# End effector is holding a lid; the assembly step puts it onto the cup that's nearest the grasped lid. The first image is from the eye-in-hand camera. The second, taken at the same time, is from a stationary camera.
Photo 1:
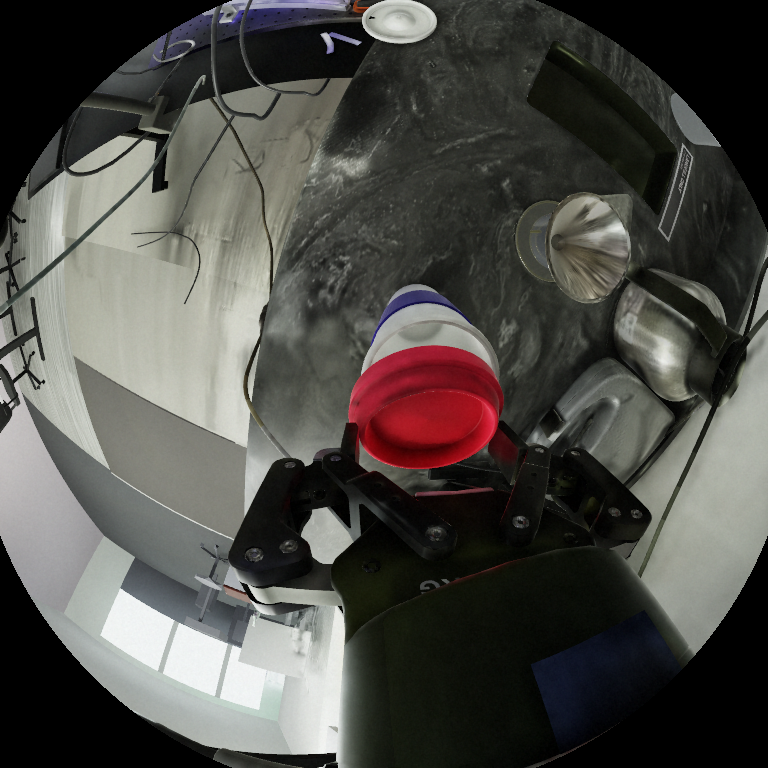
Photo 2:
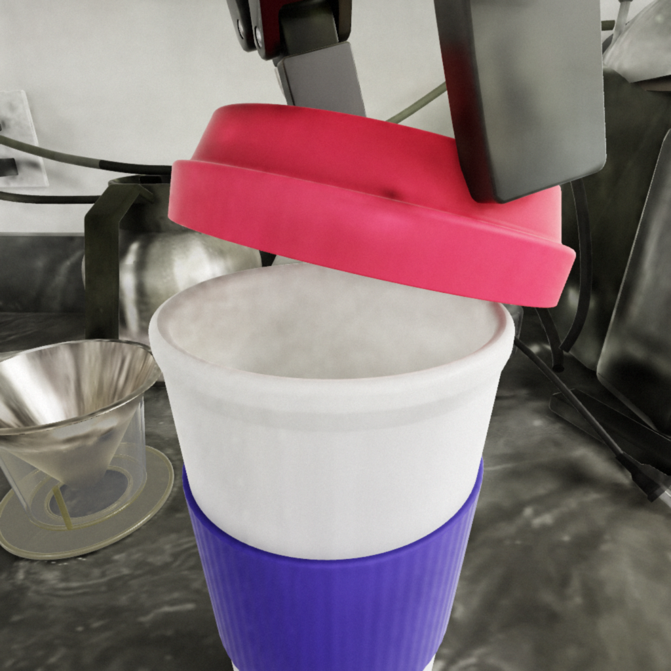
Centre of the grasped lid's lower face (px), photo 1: x=425, y=404
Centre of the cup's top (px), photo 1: x=431, y=385
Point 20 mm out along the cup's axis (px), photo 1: x=435, y=403
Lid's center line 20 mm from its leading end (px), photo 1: x=429, y=432
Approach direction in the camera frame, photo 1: [0.04, -0.51, 0.86]
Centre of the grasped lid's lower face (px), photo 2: x=361, y=255
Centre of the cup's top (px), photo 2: x=332, y=302
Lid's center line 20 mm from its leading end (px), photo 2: x=381, y=171
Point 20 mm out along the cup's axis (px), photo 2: x=331, y=224
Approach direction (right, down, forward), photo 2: [0.00, 0.92, 0.39]
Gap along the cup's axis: 13 mm
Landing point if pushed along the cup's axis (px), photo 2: x=360, y=304
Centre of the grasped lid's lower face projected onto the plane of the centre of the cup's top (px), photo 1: x=424, y=393

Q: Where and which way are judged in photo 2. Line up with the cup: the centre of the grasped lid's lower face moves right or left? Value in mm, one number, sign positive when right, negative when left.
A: -7

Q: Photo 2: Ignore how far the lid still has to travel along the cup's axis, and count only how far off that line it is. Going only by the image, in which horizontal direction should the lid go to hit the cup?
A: Leftward

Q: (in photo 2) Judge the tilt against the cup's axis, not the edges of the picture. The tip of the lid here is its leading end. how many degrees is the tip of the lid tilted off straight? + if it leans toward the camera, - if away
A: +9°

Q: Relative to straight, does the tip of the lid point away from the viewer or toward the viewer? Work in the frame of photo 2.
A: toward

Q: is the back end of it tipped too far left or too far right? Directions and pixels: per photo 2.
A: right

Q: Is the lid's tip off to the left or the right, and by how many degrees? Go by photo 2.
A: The left, 12°

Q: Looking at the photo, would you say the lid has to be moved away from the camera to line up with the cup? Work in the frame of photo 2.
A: Yes

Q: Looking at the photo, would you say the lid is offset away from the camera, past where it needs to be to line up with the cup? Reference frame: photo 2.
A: No
